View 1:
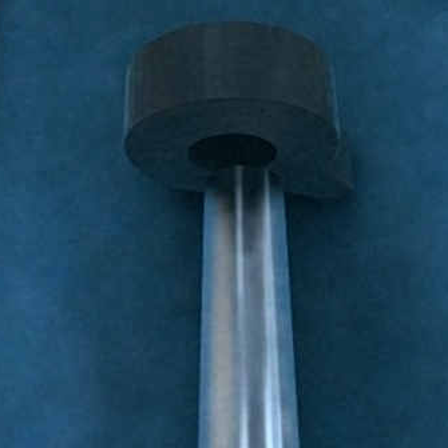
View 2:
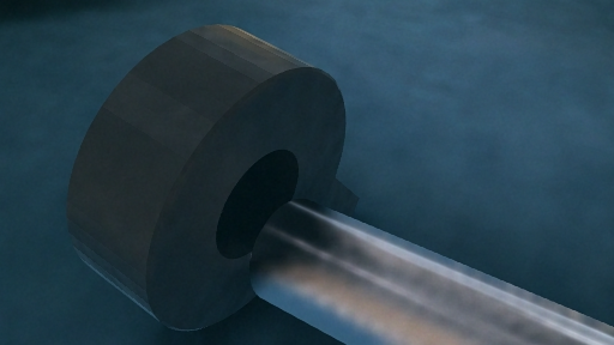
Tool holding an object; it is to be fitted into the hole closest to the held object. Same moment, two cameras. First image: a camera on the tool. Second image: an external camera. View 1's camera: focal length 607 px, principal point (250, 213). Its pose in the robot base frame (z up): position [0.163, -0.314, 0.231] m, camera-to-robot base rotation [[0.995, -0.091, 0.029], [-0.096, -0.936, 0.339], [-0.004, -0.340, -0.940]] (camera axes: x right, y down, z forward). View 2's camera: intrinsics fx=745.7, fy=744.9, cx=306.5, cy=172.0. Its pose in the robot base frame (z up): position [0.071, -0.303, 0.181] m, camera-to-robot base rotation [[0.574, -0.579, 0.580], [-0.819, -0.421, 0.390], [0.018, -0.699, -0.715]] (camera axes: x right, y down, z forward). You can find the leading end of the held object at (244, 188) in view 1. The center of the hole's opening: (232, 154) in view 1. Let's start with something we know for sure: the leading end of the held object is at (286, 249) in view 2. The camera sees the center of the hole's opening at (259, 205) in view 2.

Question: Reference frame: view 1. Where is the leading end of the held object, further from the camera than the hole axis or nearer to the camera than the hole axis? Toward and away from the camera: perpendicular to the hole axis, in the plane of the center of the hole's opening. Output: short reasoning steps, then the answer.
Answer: View 1: leading end at (244, 188), hole at (232, 154)
View 2: leading end at (286, 249), hole at (259, 205)
Let g be the gap along the axis, d the offset away from view 1's camera, and s the offset to the right in view 1
s ≈ 3.7 mm
In view 1 it looks 12.1 mm out along the axis: 0.9 g + 0.43 d = 12.1
In view 2 it looks 5.9 mm across the axis (down is positive): 0.56 d - 0.83 s = 5.9
Solving: g = 5.8 mm, d = 16.0 mm
Final answer: further
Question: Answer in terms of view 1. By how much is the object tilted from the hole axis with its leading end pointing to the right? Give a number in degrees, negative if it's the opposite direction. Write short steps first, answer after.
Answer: Leading end at (244, 188)
50 mm back along its center line: (246, 318)
If it were straight, that would be at (248, 328)
The difference has a component of 1.8 px to the left
At about 3.12 px/mm, that's 1.8 / 3.12 = 0.6 mm
Its back end leans asin(0.6 / 50) = 1° that way, so its leading end points to the right
Final answer: +1
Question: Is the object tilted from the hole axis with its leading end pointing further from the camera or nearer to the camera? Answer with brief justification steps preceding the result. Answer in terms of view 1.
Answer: If it were straight, the object would be seen about 68° from end-on
It's seen about 55° from end-on
Its back end leans 68 - 55 = 13° nearer to the camera, so its leading end points further from the camera
Final answer: further
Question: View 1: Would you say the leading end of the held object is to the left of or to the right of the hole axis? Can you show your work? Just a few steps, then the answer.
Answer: Leading end at (244, 188), hole at (232, 154)
Gap along the axis ≈ 5.7 mm
Pushed straight in, it lands at (243, 173)
Its miss has a component of 10.6 px to the right
Scale that way ≈ 2.88 px/mm
Offset = 10.6 / 2.88 = 3.7 mm
Final answer: right
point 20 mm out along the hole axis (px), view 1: (233, 210)
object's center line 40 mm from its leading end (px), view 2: (418, 312)
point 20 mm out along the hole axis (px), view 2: (324, 246)
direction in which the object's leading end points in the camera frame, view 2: [-0.76, -0.30, 0.58]
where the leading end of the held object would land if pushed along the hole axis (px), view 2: (269, 238)
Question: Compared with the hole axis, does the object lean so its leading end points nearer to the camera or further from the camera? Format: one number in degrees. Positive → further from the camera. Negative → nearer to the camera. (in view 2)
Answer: +11
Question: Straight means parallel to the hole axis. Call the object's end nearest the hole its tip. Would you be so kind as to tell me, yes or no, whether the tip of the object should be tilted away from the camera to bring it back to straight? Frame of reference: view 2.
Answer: No
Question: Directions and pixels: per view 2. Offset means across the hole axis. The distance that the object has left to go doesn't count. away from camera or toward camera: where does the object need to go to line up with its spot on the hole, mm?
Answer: toward camera, 15.5 mm
